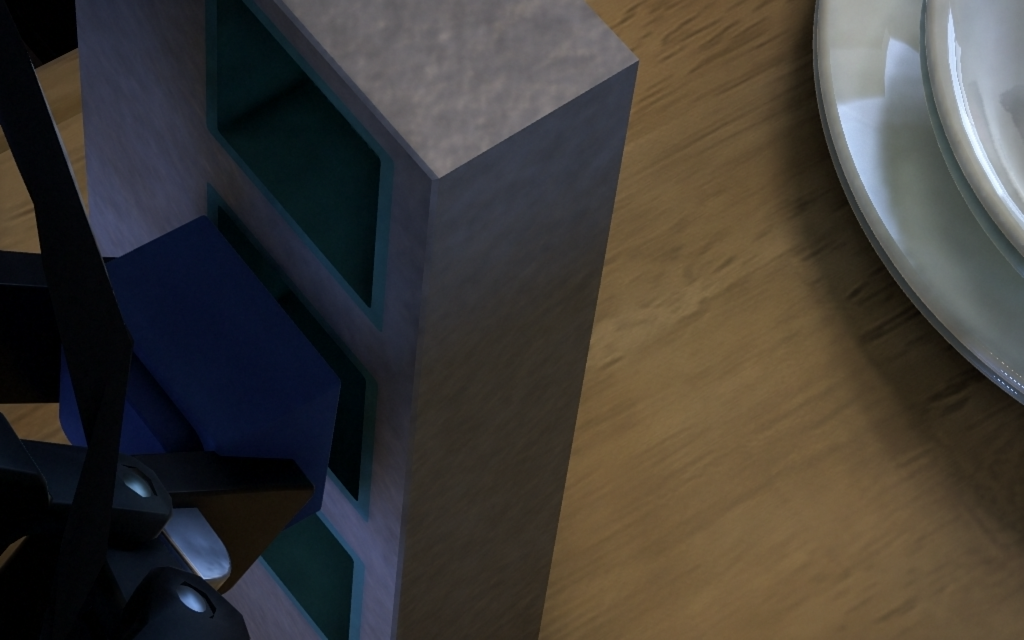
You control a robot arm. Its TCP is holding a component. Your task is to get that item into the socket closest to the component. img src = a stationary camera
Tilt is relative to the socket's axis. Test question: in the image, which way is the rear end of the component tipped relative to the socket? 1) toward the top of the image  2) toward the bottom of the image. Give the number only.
1

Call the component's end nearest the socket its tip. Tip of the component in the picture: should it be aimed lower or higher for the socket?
higher

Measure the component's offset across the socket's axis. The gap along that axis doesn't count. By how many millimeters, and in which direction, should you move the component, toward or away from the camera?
1 mm away from the camera

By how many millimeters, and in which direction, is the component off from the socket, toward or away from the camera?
1 mm toward the camera

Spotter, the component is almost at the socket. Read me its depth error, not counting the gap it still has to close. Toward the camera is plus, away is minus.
+1 mm

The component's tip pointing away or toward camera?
away

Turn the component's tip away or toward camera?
toward

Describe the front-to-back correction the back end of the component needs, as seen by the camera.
Leaning away from the camera

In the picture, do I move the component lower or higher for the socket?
Move it lower in the picture.

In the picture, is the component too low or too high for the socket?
It's too high in the picture.

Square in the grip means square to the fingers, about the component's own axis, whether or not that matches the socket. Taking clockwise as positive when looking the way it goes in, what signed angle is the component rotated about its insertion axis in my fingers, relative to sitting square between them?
-2°
